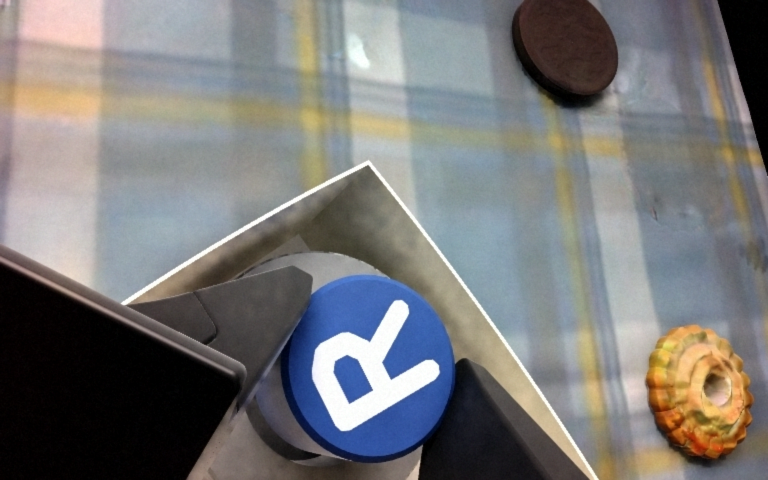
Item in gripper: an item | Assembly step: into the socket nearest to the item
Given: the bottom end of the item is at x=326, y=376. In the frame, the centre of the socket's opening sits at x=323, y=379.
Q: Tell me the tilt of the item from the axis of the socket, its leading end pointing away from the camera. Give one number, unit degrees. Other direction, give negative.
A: 4

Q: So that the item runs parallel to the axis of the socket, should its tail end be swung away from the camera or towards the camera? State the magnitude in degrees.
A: away, 4°

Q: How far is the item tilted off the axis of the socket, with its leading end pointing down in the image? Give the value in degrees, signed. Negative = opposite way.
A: 1

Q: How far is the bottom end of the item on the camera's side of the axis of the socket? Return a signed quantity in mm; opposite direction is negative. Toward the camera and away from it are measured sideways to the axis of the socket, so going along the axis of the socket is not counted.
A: 0
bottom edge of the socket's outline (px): x=335, y=465
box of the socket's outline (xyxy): [240, 298, 396, 465]
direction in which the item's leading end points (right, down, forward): [-0.33, 0.26, 0.91]
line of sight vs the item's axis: 14°
